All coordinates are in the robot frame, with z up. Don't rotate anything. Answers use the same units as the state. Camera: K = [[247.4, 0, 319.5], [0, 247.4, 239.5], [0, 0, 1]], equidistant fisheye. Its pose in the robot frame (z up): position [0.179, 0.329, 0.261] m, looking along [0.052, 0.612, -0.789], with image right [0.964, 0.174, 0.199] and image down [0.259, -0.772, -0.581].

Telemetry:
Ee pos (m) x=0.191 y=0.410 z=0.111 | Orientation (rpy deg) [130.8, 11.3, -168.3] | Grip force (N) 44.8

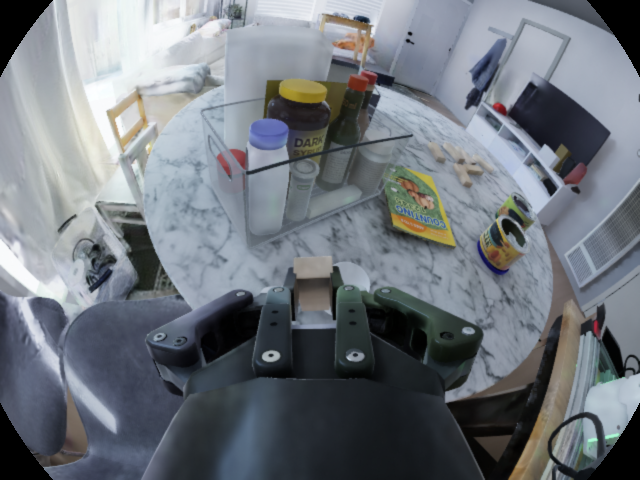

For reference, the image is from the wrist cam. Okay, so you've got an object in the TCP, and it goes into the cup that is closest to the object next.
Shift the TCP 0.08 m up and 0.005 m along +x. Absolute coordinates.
x=0.196 y=0.410 z=0.191
